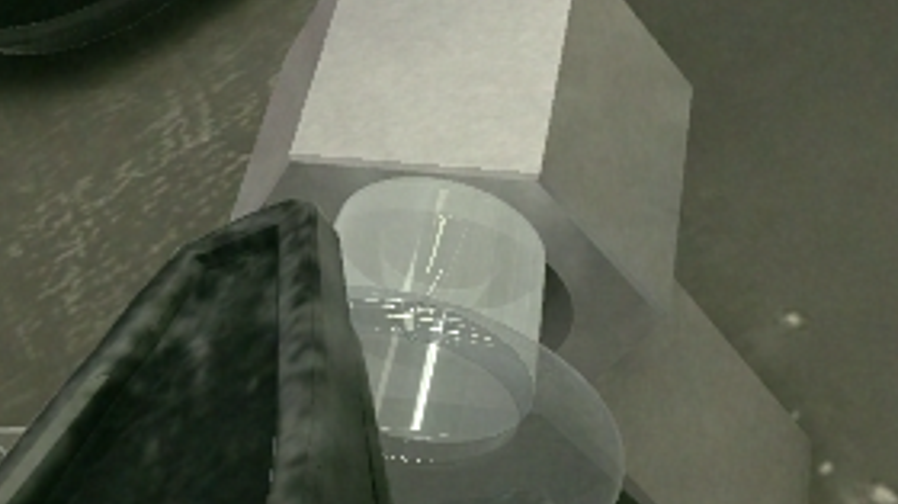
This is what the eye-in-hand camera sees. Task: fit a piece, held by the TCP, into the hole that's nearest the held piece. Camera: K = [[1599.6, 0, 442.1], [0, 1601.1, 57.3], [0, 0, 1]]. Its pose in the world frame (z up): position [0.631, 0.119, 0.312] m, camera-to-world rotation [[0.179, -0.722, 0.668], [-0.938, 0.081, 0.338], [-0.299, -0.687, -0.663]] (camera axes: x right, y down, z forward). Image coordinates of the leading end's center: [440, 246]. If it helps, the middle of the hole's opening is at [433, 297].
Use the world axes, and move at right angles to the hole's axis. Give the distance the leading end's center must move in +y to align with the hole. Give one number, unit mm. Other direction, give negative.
4

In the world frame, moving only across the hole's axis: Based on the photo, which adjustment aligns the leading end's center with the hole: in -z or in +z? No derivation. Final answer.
-z

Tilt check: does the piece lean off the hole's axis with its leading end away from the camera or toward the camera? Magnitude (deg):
Away, 1 degree

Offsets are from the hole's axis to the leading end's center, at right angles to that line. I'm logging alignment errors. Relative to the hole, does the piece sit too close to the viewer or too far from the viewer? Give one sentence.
It sits too close to the viewer.

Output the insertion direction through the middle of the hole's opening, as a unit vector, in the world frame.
[1.00, 0.00, 0.00]

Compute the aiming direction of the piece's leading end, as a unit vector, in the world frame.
[1.00, -0.01, -0.02]
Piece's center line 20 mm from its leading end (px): [394, 433]
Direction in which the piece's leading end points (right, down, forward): [0.19, -0.71, 0.68]
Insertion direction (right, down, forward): [0.18, -0.72, 0.67]
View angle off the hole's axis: 56 degrees
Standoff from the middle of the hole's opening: 1 mm
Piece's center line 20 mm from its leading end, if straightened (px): [397, 435]
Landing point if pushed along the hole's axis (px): [442, 238]
